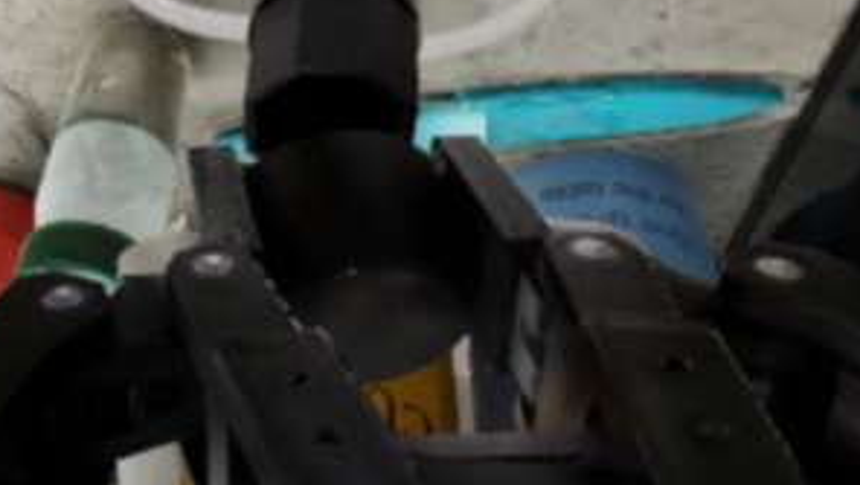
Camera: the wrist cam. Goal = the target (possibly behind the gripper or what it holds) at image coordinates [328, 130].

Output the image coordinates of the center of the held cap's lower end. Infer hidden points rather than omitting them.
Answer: (329, 201)
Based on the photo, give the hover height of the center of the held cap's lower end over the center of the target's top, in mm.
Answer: 9
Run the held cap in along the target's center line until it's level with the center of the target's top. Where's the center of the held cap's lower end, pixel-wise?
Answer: (331, 159)
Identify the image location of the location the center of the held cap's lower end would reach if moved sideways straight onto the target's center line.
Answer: (325, 173)
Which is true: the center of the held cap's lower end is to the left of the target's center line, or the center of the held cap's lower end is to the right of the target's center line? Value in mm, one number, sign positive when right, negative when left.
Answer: 1
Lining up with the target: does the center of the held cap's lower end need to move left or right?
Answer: Left
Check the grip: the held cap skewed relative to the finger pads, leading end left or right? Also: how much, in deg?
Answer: 0°
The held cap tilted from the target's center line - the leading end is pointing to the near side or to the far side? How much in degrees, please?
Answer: 2° to the near side
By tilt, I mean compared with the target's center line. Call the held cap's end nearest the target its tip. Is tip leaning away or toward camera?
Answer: toward
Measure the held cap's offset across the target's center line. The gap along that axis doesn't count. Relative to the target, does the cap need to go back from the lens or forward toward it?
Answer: Forward toward the lens, 7 mm.
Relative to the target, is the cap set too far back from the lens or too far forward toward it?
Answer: Too far back from the lens, 7 mm.
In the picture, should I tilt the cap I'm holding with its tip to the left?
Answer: No
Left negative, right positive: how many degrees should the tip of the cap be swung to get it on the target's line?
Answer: 11°
